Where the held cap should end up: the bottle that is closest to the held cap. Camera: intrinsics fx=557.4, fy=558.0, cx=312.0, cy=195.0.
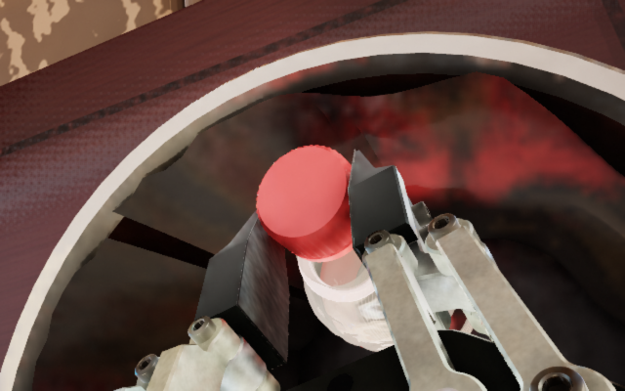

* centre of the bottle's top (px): (343, 251)
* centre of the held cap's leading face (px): (325, 213)
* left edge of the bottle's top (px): (296, 254)
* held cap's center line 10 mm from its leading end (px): (311, 201)
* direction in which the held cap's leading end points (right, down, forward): [0.42, 0.39, 0.82]
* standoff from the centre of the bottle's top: 18 mm
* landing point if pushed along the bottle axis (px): (342, 226)

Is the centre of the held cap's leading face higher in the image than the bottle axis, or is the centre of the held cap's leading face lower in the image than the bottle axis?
higher

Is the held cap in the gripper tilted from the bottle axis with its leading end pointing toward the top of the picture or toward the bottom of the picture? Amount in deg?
8° down

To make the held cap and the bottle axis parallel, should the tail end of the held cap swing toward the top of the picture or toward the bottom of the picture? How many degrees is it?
8° down
